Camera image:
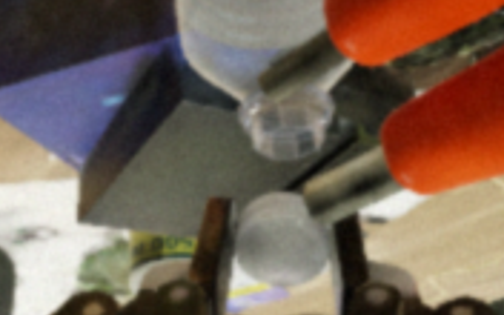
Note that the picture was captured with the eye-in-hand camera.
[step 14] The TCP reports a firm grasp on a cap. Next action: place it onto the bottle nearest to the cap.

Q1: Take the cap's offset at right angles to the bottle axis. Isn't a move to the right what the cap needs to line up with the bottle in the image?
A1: Yes

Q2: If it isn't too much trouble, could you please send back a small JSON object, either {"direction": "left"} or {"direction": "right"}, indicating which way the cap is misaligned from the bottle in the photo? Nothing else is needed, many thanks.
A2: {"direction": "left"}

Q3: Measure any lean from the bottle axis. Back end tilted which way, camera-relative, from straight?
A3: Toward the camera.

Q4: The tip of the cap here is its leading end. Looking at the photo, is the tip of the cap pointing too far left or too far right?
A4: It's pointing too far right.

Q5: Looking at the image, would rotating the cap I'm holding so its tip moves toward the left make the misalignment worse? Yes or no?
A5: No

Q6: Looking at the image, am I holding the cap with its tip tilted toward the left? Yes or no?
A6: No
